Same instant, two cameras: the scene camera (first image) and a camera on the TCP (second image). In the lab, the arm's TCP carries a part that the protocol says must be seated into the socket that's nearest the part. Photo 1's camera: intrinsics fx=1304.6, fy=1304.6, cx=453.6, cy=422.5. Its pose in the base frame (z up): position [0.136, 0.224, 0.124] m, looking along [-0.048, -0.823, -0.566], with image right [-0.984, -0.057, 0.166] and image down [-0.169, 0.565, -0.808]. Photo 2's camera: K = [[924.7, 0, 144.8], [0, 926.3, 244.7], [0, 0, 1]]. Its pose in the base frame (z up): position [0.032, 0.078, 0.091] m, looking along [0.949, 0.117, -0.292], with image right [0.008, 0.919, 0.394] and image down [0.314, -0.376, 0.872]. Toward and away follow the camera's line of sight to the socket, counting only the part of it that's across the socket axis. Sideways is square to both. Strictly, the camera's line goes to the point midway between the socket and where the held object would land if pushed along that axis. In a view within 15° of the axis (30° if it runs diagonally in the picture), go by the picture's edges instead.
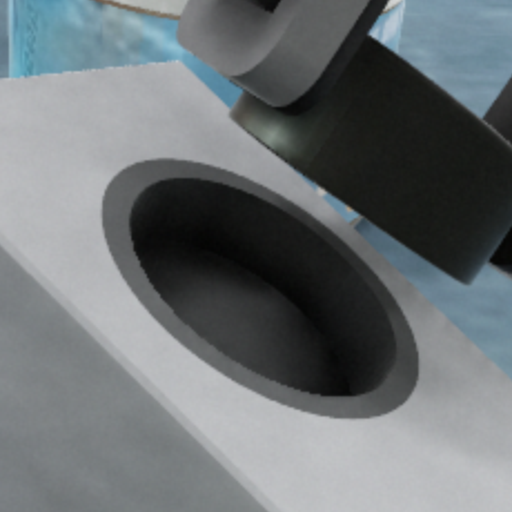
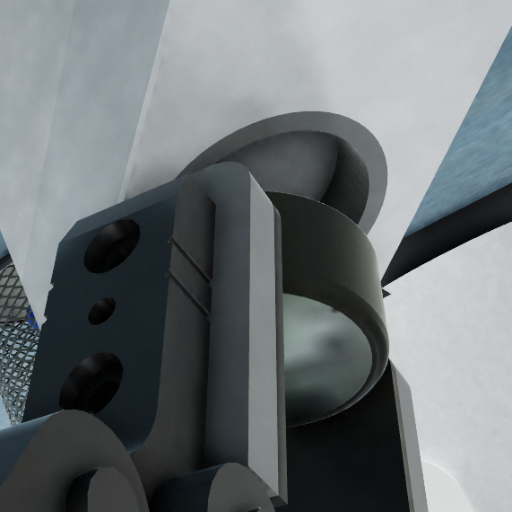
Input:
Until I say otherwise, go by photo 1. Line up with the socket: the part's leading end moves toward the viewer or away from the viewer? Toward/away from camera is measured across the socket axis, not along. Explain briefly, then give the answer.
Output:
Photo 1: leading end at (345, 209), socket at (269, 283)
Photo 2: leading end at (255, 271), socket at (267, 224)
Let g be the gap along the axis, d the offset away from photo 1's camera, and s the offset to the right in photo 1
s ≈ 1.7 mm
In photo 1 it looks 10.7 mm out along the axis: 0.87 g + 0.49 d = 10.7
In photo 2 it looks -4.6 mm across the axis (right is positive): -0.89 d + 0.45 s = -4.6
Solving: g = 8.9 mm, d = 6.0 mm
=> toward

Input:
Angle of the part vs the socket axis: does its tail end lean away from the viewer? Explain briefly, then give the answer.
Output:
If it were straight, the part would be seen about 65° from end-on
It's seen about 89° from end-on
Its tail end leans 89 - 65 = 24° away from the viewer, so its leading end points toward the viewer
=> yes
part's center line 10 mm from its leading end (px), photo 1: (403, 128)
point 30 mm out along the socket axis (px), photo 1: (440, 47)
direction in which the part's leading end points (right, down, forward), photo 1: [-0.60, 0.80, 0.09]
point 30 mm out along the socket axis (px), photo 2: (384, 391)
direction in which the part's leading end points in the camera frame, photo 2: [0.06, -0.70, 0.71]
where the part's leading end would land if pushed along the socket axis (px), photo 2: (227, 227)
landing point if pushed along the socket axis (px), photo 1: (300, 270)
